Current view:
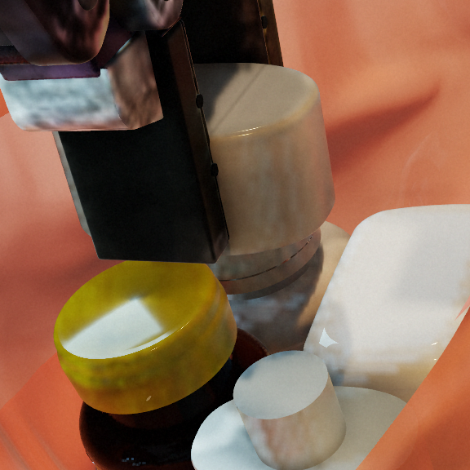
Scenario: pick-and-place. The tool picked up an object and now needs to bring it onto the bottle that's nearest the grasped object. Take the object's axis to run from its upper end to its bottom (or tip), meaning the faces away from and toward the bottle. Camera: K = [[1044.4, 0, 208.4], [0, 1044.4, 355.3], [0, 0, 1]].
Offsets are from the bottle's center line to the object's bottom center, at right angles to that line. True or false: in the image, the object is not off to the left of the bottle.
False

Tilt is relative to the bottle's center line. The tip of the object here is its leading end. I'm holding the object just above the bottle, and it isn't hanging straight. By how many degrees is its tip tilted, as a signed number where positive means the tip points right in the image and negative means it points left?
-7°

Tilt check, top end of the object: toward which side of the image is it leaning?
Right

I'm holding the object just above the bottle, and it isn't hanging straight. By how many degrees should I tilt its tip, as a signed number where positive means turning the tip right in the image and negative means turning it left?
7°

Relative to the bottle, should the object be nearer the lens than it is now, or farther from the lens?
Nearer
